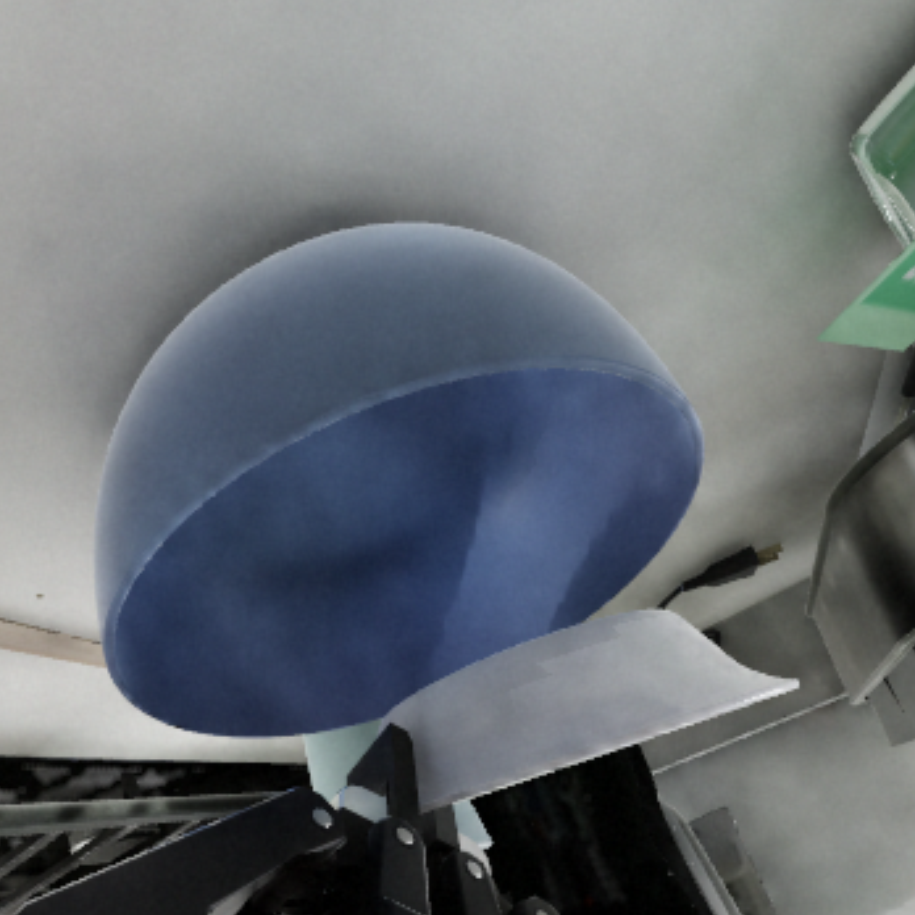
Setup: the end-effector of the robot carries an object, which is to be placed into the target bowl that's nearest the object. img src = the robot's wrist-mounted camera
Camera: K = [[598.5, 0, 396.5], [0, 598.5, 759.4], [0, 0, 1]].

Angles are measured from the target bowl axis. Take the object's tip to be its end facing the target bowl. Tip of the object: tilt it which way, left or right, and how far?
3° to the left
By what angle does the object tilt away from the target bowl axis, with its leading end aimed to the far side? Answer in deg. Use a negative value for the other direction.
-7
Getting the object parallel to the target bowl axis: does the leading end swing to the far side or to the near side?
far side
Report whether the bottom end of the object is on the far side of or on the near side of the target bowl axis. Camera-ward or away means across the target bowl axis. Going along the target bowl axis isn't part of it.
far side
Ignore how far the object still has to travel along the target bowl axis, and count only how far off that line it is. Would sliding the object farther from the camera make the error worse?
Yes
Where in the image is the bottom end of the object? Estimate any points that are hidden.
(518, 674)
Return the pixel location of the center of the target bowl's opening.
(411, 617)
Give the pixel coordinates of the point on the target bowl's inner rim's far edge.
(455, 690)
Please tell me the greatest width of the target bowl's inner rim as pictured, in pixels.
620
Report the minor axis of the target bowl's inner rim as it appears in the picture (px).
299
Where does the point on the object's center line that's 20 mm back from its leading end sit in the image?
(540, 732)
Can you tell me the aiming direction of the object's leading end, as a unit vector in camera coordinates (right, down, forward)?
[-0.32, -0.94, 0.10]
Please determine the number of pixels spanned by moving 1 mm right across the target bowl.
3.4
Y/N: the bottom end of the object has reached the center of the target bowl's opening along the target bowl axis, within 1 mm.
no
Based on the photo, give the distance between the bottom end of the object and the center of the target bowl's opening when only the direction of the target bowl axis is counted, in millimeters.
23
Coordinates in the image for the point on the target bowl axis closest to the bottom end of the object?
(438, 684)
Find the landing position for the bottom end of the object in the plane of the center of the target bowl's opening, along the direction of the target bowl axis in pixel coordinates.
(492, 613)
